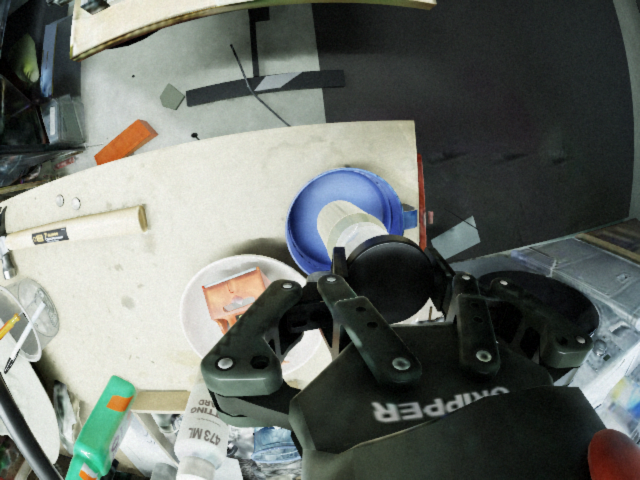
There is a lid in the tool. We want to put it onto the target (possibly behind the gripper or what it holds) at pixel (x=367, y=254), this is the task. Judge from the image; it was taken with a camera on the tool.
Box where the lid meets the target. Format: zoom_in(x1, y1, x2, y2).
zoom_in(300, 180, 440, 320)
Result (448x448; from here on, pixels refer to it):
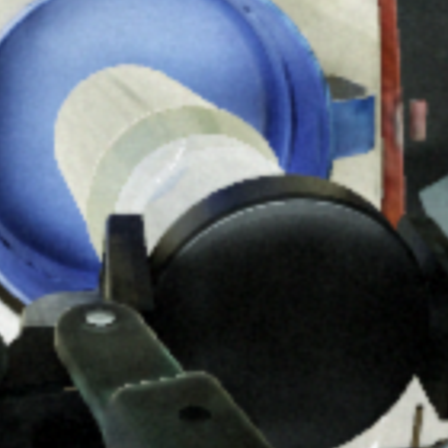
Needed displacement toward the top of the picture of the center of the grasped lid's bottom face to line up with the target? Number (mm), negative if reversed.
0.4
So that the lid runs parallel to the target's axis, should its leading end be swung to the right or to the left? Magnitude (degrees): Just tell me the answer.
left, 9°
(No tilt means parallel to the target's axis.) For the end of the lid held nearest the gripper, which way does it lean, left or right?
left
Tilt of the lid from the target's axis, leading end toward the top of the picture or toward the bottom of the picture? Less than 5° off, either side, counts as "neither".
neither
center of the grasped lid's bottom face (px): [276, 310]
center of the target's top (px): [216, 239]
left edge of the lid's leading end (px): [134, 309]
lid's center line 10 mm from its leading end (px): [287, 336]
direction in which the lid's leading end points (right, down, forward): [0.04, -0.31, 0.95]
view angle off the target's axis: 25°
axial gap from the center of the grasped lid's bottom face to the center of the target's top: 37.3 mm
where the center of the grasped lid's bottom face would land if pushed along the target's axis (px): [217, 241]
